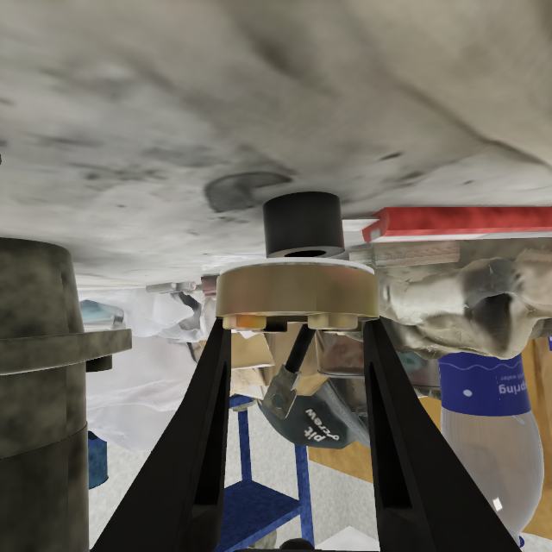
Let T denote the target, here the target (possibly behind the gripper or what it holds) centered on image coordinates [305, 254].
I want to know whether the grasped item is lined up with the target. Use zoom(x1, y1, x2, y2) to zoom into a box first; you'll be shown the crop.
zoom(170, 220, 440, 490)
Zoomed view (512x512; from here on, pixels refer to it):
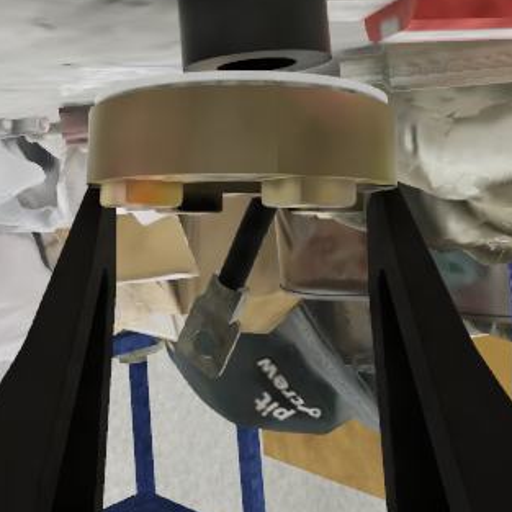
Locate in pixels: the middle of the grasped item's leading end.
[239, 105]
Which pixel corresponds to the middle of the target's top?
[256, 65]
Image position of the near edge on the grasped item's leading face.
[235, 70]
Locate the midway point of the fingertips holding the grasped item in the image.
[241, 193]
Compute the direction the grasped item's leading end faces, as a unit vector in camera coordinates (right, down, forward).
[0.01, -0.98, 0.19]
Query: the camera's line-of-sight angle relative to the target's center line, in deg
80 degrees
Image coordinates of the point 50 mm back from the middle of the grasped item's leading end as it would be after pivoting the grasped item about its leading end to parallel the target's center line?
[263, 390]
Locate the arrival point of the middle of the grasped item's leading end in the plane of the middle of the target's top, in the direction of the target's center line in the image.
[237, 72]
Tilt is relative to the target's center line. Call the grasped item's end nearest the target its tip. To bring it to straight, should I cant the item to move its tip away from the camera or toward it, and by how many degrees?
Tip toward the camera, 5°
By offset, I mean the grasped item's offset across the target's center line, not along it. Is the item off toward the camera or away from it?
away
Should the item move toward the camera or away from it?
toward
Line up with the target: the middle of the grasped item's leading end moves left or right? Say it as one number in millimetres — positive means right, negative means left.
+3.6
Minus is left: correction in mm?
3.6 mm
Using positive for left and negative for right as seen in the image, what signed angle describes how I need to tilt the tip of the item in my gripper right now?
5°
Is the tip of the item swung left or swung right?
It's swung right.
